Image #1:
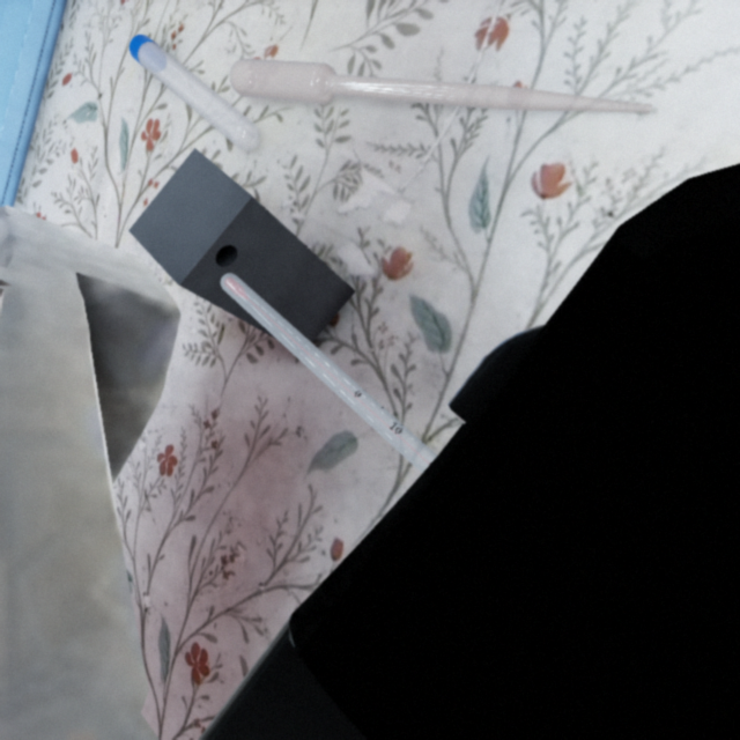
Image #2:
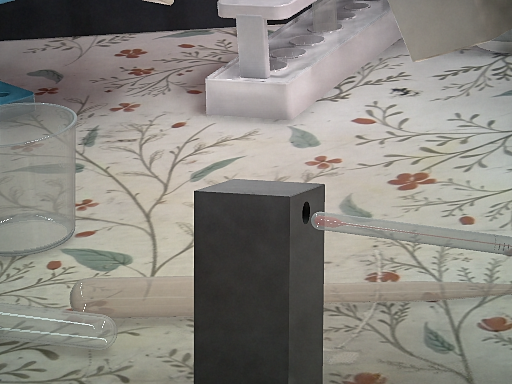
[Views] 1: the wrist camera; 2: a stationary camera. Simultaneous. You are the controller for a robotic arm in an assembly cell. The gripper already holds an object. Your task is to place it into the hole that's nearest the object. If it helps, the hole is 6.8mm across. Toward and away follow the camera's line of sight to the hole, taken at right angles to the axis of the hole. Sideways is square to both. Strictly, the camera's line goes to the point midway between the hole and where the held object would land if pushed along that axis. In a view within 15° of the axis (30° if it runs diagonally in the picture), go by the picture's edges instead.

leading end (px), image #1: (224, 277)
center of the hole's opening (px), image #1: (226, 256)
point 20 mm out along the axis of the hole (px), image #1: (267, 295)
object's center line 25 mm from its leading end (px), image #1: (281, 329)
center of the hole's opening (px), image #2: (306, 212)
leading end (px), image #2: (311, 219)
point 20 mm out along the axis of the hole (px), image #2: (371, 216)
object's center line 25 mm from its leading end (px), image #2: (394, 230)
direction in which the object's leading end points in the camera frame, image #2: [-0.94, -0.12, 0.32]
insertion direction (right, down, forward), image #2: [-0.93, -0.05, 0.36]
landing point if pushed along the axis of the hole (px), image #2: (300, 218)
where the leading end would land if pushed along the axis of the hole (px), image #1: (218, 271)
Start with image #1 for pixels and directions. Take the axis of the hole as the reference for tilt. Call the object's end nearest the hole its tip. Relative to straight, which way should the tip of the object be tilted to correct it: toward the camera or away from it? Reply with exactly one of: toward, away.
away
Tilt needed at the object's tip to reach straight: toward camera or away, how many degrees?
Away, 4°
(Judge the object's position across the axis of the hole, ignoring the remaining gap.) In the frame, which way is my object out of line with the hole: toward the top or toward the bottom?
bottom
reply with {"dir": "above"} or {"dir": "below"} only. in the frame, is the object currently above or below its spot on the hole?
{"dir": "below"}
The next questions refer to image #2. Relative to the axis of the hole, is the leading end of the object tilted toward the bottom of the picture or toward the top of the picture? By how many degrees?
up, 4 degrees
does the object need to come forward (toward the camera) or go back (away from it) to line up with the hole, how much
back, 4.7 mm
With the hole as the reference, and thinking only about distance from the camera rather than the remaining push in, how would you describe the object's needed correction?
Further from the camera
